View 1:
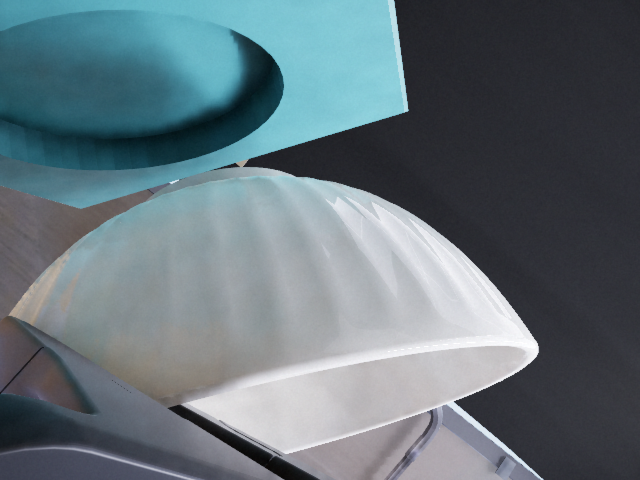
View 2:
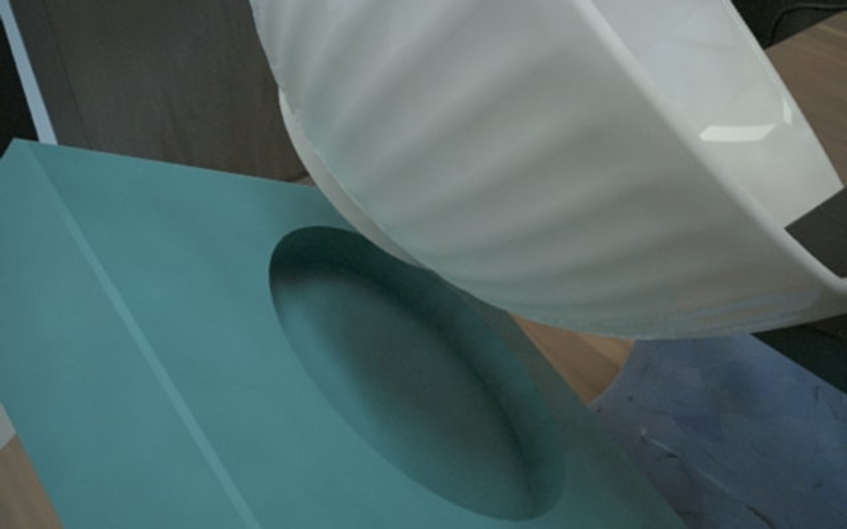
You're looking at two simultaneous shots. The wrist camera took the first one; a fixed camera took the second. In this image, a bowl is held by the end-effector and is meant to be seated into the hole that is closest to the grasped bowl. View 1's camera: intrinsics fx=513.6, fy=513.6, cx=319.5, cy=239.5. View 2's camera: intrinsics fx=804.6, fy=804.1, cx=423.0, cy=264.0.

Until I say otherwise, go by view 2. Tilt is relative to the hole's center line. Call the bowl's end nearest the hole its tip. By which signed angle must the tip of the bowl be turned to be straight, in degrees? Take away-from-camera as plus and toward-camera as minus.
-11°

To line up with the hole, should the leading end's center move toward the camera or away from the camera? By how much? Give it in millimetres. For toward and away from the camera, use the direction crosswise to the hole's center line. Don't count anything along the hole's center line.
Toward, 8.5 mm

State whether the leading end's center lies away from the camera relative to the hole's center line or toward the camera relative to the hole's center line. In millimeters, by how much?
Away, 8.5 mm
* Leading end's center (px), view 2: (386, 155)
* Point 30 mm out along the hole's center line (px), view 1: (149, 223)
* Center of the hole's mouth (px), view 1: (131, 111)
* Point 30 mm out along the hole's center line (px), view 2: (521, 260)

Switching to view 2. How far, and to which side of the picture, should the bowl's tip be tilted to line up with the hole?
11° to the right

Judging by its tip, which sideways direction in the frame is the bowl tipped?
Left
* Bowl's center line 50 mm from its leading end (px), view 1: (258, 379)

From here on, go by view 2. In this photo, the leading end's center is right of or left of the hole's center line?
Left

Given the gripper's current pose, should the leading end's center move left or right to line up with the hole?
Right
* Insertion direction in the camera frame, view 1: [-0.22, -0.96, 0.18]
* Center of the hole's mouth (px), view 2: (427, 357)
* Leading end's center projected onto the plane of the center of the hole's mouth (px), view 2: (317, 237)
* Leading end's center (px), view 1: (227, 220)
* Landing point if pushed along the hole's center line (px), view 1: (213, 146)
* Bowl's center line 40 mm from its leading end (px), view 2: (532, 34)

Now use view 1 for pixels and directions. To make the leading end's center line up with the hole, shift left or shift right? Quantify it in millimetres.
Left, 20.7 mm

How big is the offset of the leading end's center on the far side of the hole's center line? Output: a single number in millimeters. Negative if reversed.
29.8

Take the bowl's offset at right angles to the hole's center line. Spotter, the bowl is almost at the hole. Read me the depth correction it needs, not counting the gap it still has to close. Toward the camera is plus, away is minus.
+29.8 mm

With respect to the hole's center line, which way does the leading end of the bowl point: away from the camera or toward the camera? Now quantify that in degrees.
Away, 15 degrees

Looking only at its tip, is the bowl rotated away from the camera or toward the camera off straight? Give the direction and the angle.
Away from the camera, 15°
